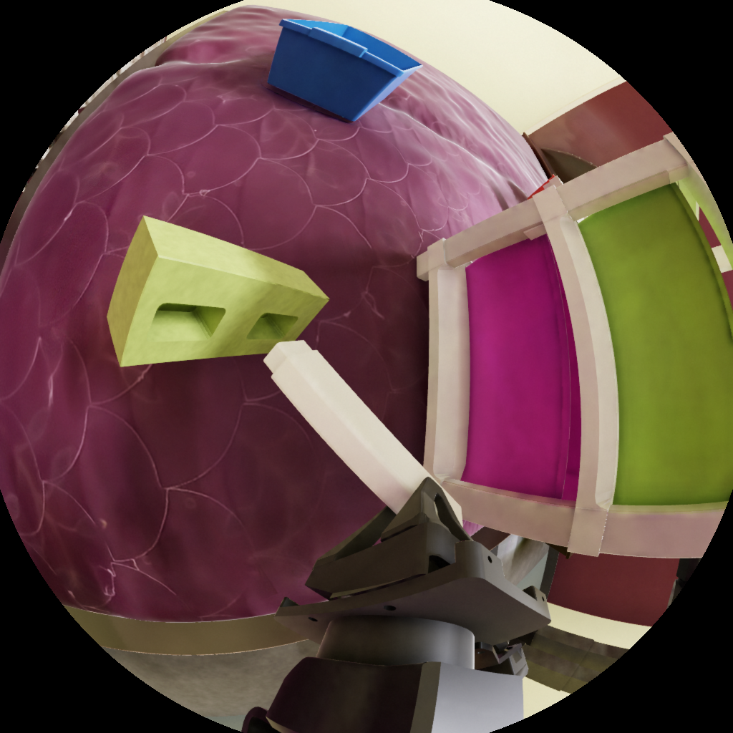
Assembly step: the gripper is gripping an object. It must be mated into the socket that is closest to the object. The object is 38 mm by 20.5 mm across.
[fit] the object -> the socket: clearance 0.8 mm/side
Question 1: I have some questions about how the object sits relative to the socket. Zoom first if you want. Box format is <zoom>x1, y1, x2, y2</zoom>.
<zoom>150, 260, 450, 560</zoom>
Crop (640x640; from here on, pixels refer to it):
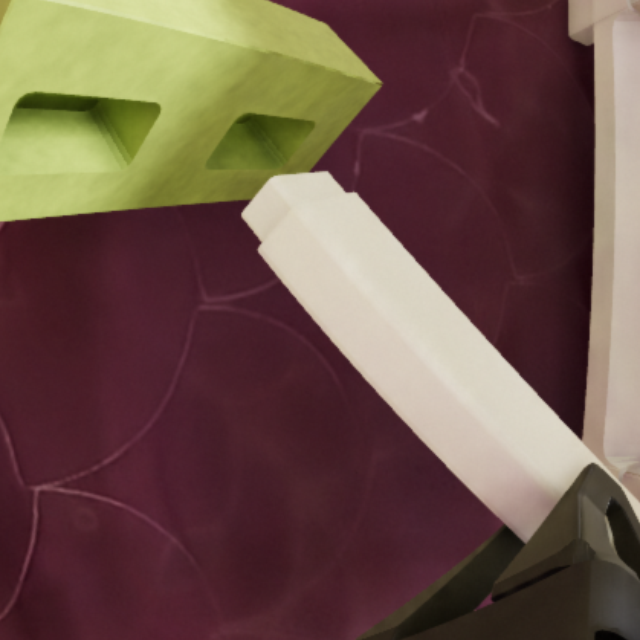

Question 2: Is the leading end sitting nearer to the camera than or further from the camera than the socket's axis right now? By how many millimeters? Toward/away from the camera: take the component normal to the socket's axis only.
0.4 mm nearer

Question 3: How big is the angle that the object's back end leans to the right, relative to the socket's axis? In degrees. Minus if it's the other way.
1

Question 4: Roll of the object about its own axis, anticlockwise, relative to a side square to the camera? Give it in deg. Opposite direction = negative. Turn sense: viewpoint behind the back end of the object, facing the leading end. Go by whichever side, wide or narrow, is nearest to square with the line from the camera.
27
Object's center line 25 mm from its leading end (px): [340, 255]

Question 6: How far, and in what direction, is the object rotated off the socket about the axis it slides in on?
2 degrees clockwise
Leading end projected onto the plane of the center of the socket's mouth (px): [254, 150]

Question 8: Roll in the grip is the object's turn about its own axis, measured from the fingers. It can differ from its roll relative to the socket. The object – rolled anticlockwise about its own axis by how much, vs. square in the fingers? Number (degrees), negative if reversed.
-3
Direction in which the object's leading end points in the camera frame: [-0.67, -0.74, 0.07]
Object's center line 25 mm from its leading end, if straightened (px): [337, 255]
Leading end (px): [286, 192]
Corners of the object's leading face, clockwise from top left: [272, 175], [329, 171], [299, 205], [238, 216]
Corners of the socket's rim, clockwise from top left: [241, 111], [319, 121], [281, 169], [200, 170]

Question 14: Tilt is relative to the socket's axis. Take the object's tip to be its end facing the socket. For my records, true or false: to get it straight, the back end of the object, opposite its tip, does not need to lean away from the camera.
True

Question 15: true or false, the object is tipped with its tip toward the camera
true
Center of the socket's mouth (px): [263, 143]
